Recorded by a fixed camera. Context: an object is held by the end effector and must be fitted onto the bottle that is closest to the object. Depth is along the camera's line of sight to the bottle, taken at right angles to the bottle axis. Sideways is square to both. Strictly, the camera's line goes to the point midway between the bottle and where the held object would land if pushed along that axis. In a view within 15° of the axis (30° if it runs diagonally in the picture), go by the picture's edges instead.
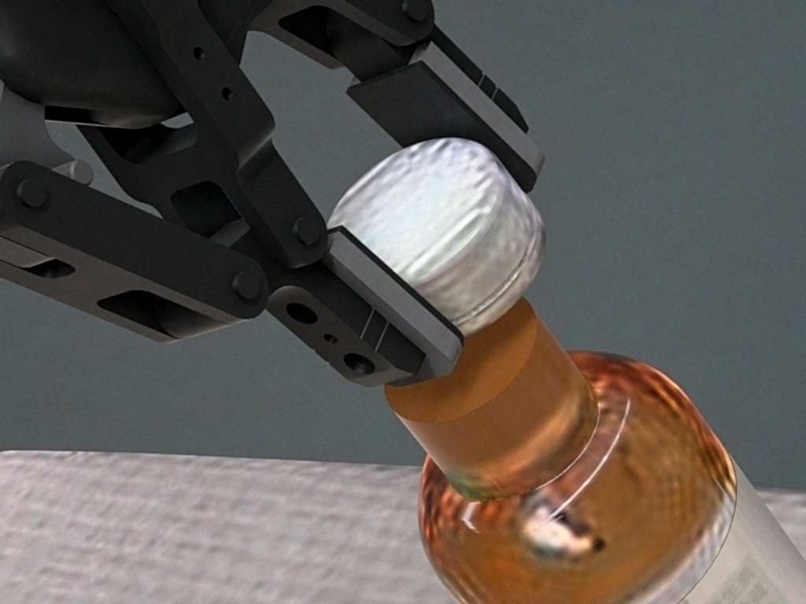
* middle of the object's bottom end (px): [454, 271]
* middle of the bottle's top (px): [459, 354]
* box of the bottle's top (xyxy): [384, 288, 537, 423]
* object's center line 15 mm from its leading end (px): [418, 221]
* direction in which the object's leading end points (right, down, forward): [0.46, 0.63, 0.62]
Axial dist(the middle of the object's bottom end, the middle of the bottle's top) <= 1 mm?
no
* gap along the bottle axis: 8.7 mm
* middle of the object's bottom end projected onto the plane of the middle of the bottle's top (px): [474, 299]
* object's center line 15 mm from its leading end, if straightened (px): [417, 221]
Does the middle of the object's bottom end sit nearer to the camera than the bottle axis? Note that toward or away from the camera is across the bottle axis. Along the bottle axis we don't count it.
no
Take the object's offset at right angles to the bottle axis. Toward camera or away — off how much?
11.5 mm away from the camera.
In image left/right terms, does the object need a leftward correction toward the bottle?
Yes
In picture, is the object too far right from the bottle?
Yes
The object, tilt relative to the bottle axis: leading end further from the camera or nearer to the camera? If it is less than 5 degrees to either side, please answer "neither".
neither
